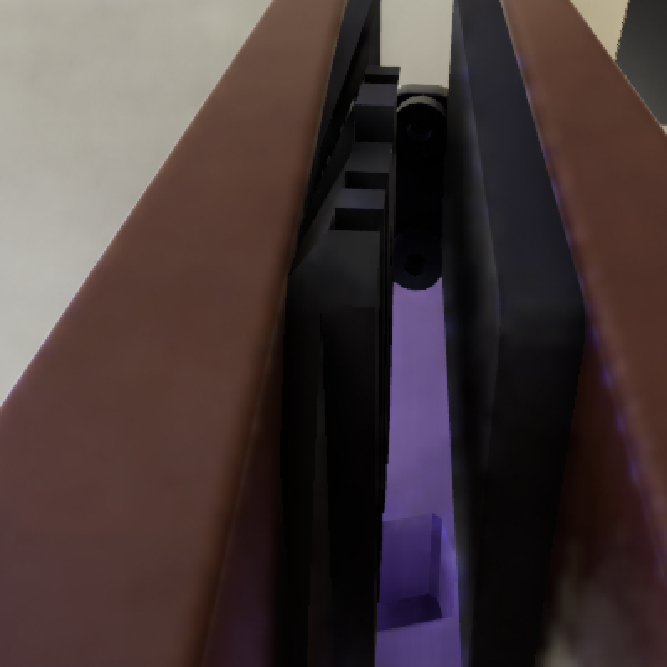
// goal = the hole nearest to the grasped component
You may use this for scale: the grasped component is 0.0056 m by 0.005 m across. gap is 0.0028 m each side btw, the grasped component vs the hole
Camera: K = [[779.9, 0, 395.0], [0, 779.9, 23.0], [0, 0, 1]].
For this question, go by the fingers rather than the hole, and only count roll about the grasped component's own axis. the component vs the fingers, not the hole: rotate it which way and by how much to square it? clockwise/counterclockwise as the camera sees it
counterclockwise, 5.4°
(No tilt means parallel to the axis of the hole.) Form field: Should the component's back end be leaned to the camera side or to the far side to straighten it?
The back end should be leaned 2.9° to the camera side.
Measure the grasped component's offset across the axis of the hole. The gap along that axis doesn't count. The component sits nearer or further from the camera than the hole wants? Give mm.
Further, 3.5 mm.
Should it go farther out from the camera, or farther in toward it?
Farther in toward the camera, 3.5 mm.
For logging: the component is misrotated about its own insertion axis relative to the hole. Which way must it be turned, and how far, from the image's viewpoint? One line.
counterclockwise 19.2 degrees
